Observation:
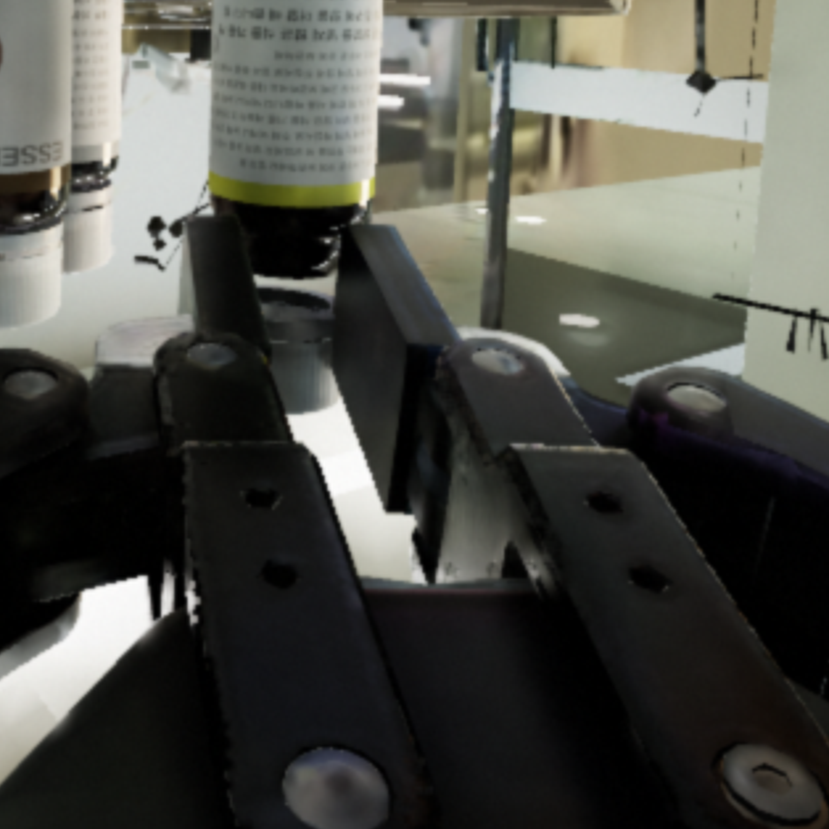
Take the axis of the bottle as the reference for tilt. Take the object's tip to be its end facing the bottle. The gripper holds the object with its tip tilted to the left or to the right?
The tip is tilted to the right.

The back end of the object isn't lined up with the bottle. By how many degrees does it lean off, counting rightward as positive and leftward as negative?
-2°

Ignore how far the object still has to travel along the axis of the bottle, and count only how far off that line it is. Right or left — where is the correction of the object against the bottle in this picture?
Right

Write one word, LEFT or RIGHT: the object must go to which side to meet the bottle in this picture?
RIGHT

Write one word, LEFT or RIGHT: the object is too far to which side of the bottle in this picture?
LEFT

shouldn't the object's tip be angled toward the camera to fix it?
yes
